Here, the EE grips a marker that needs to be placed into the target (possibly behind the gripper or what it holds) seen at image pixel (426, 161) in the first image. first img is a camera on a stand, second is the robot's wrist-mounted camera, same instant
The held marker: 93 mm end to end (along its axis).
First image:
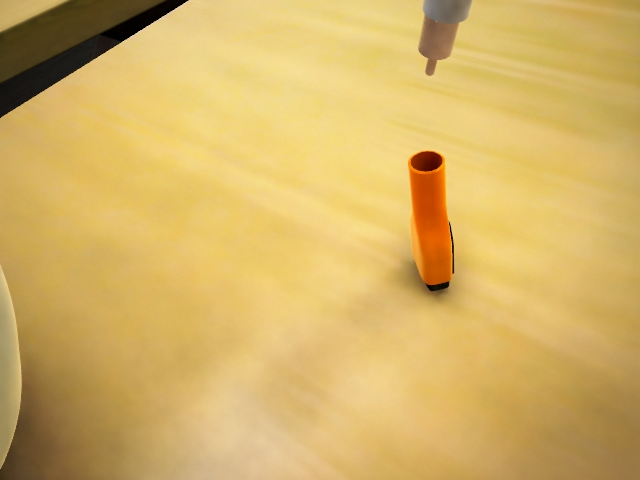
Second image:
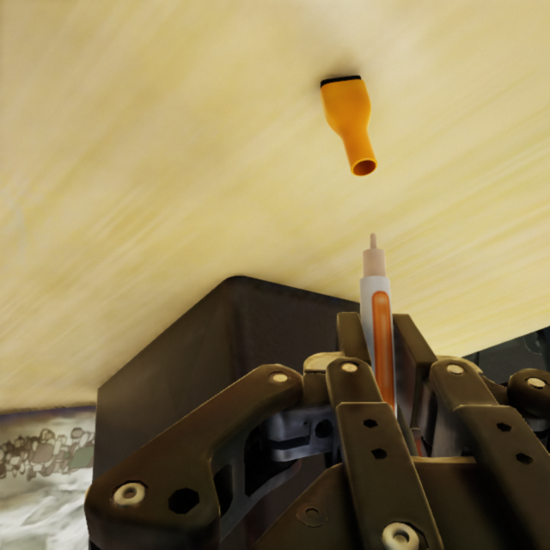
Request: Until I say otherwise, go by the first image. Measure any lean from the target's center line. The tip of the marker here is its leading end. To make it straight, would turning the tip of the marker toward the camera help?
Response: Yes

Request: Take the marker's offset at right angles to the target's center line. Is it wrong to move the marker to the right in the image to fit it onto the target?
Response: Yes

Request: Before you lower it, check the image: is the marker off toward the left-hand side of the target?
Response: No

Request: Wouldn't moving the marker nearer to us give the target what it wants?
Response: No

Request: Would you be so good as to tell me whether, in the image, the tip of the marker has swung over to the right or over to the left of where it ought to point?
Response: It has swung 12° over to the left.

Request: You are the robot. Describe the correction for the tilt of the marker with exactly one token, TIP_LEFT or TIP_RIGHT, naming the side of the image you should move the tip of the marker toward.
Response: TIP_RIGHT
